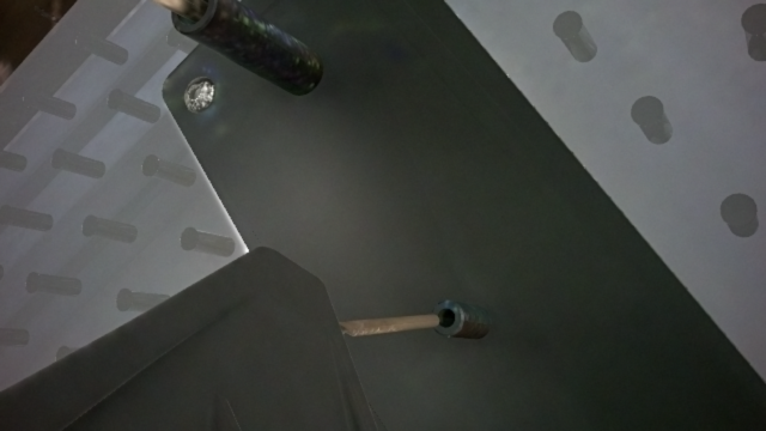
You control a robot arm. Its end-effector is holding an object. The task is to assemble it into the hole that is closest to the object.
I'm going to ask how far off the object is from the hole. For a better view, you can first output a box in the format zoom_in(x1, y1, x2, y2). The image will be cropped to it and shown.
zoom_in(360, 260, 480, 380)
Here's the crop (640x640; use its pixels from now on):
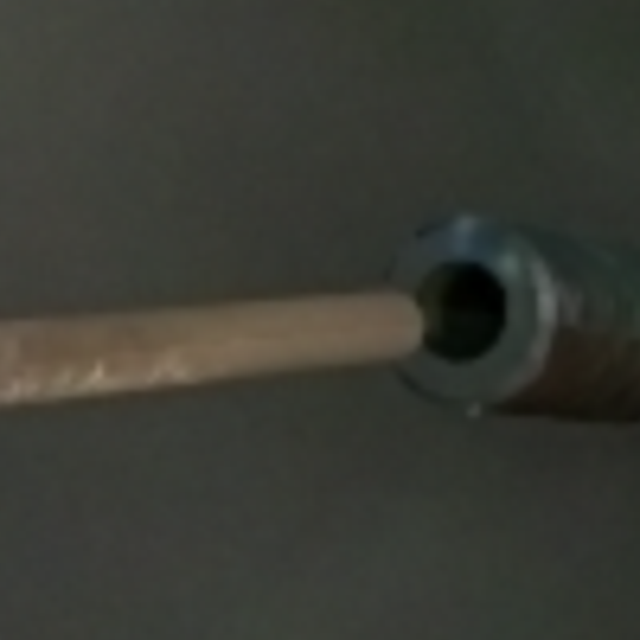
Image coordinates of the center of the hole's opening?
(460, 311)
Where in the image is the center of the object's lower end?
(394, 324)
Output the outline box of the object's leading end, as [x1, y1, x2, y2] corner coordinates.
[363, 290, 426, 359]
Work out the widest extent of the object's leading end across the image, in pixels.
69 px
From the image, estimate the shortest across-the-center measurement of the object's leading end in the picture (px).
63 px
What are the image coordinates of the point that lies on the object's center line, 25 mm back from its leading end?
(43, 360)
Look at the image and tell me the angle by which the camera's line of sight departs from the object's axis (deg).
23 degrees
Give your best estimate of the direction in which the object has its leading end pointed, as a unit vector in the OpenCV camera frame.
[0.45, 0.08, 0.89]
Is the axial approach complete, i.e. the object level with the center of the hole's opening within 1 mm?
Yes
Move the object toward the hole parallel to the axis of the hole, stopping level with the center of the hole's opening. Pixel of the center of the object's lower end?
(404, 326)
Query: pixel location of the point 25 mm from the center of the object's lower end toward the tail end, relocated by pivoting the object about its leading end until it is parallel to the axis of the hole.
(35, 273)
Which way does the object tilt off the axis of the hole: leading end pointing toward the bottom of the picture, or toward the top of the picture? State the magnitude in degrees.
Up, 5 degrees
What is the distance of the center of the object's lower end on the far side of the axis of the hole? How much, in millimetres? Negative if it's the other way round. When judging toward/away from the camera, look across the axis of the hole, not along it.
1.9
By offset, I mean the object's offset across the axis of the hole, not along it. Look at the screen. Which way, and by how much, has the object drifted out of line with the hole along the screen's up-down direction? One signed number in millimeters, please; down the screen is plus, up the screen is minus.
+0.8 mm
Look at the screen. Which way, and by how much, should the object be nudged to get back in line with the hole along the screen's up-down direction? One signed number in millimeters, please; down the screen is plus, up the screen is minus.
-0.8 mm
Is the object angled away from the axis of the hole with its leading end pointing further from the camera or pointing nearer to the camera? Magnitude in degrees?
Further, 1 degree
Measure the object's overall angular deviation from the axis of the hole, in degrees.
6 degrees
